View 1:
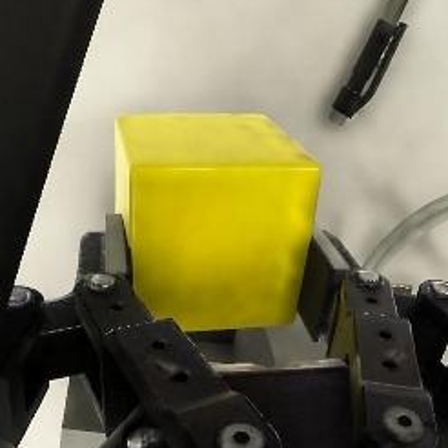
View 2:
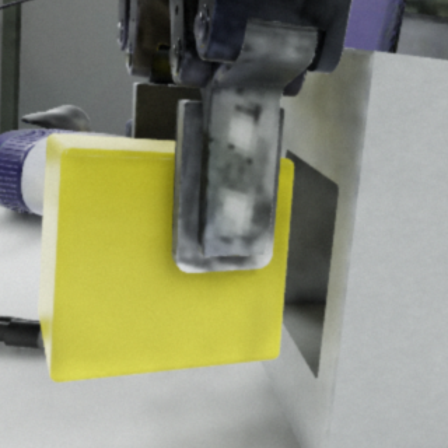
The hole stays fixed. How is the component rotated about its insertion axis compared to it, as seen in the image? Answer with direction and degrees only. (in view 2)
counterclockwise 6 degrees
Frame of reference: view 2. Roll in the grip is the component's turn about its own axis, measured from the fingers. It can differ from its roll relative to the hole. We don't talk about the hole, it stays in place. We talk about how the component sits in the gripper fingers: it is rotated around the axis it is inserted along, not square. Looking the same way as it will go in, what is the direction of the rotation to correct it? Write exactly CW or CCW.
CW
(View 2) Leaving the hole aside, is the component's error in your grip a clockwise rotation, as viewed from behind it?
No
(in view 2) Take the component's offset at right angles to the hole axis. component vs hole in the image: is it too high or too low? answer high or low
high
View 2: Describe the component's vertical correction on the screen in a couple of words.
Move it down
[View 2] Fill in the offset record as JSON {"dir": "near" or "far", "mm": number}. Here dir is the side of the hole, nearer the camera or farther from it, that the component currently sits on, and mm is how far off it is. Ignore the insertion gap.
{"dir": "near", "mm": 1}
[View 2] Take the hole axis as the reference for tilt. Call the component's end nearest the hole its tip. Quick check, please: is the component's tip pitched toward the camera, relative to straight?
No
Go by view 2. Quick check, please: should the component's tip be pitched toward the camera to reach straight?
Yes
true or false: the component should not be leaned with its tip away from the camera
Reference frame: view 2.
true
